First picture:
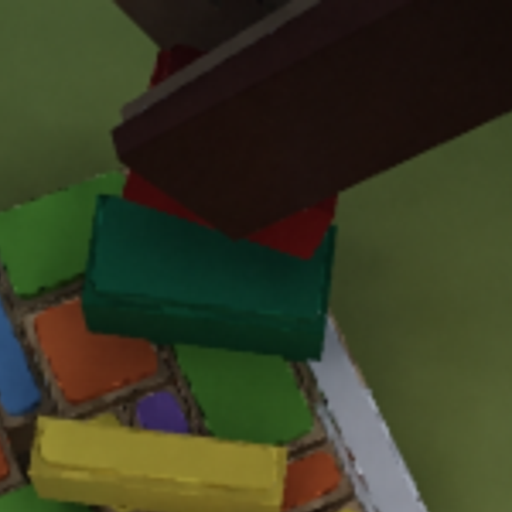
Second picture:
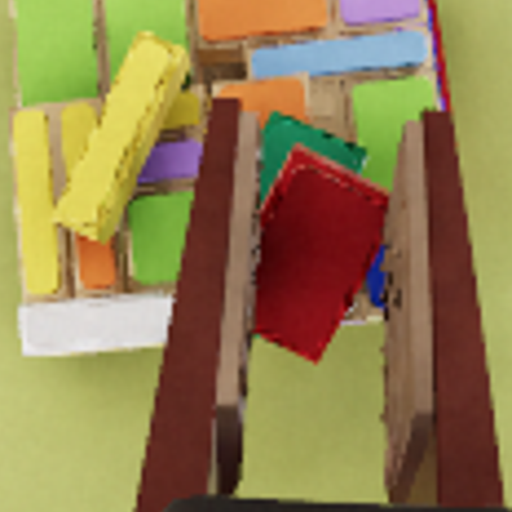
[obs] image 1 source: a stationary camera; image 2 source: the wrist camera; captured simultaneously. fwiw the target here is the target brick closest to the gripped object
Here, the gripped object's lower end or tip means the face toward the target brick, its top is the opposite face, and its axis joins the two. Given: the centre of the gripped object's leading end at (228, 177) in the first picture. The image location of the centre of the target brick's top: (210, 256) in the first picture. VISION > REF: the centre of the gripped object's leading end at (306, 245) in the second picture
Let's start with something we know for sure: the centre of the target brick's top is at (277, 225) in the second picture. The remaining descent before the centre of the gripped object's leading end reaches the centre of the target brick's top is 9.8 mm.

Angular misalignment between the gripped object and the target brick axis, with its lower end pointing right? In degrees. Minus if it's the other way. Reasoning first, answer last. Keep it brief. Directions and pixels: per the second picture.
Lower end at (306, 245)
10 mm back along its center line: (306, 258)
If it were straight, that would be at (305, 237)
The difference has a component of 0.7 px right
At about 7.75 px/mm, that's 0.7 / 7.75 = 0.1 mm
Its top leans asin(0.1 / 10) = 1° that way, so its lower end points left
=> -1

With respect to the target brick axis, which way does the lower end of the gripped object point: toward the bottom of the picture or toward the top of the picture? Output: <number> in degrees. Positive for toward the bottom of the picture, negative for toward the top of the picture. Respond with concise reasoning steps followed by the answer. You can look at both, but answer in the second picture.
Lower end at (306, 245)
10 mm back along its center line: (306, 258)
If it were straight, that would be at (305, 237)
The difference has a component of 20.7 px toward the bottom of the picture
At about 7.78 px/mm, that's 20.7 / 7.78 = 2.7 mm
Its top leans asin(2.7 / 10) = 16° that way, so its lower end points toward the top of the picture
=> -16

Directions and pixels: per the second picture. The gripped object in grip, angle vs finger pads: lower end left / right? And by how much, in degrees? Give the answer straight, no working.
Right, 1 degree

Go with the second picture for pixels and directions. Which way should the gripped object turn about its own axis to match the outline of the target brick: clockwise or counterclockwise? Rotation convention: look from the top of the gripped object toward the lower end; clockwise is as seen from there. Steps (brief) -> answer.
Across its lower end, its midline runs from (255, 218) to (357, 271)
Matched to the target brick, that would run from (253, 222) to (358, 267)
So it's rolled about 4° clockwise
=> Counterclockwise

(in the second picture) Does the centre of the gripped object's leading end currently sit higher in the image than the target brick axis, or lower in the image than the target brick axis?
Lower

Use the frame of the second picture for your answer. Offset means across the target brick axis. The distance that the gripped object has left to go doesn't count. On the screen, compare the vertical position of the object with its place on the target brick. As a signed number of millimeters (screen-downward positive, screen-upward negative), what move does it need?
-3.8 mm
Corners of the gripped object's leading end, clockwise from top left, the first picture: (146, 93), (328, 158), (309, 261), (120, 198)
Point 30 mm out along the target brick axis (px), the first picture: (205, 117)
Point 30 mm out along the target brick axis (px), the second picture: (269, 197)
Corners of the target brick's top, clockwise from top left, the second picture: (275, 114), (360, 151), (279, 338), (192, 299)
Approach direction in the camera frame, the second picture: [0.04, 0.18, 0.98]
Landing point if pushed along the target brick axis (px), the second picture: (307, 251)
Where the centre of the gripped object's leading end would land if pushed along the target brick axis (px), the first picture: (228, 218)
